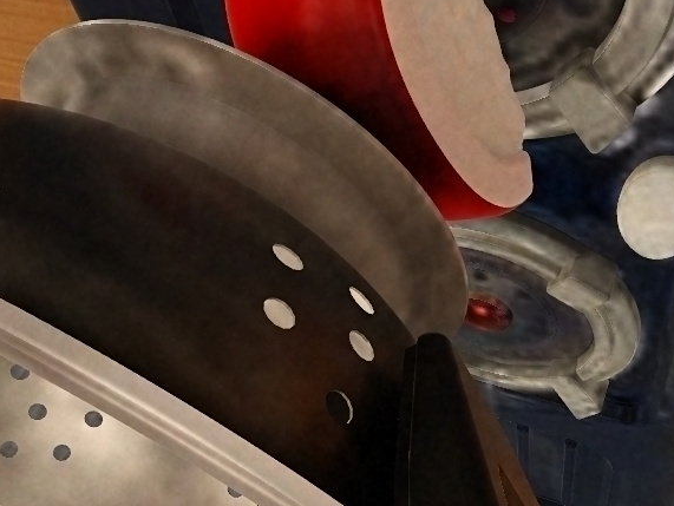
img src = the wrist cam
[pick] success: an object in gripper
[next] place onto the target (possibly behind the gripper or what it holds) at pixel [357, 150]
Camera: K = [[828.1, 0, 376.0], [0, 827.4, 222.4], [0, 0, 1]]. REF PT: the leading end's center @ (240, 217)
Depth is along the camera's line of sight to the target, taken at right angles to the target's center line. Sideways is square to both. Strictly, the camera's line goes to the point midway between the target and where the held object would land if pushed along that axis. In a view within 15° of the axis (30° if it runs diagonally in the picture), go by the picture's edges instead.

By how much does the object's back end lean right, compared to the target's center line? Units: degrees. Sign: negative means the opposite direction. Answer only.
-1

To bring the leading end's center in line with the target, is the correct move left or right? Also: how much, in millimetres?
Right, 8.6 mm

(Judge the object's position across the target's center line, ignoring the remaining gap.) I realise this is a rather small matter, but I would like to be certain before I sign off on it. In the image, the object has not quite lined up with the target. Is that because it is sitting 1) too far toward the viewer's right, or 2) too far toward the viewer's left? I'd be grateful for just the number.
2

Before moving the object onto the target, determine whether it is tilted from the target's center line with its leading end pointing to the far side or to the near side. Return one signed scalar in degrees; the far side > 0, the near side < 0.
-1

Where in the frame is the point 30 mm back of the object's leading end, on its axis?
(102, 430)

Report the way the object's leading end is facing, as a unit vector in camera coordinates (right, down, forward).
[0.39, -0.75, 0.53]

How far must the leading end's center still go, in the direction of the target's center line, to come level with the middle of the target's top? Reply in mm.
16.7 mm

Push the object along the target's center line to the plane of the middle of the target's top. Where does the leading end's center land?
(297, 125)
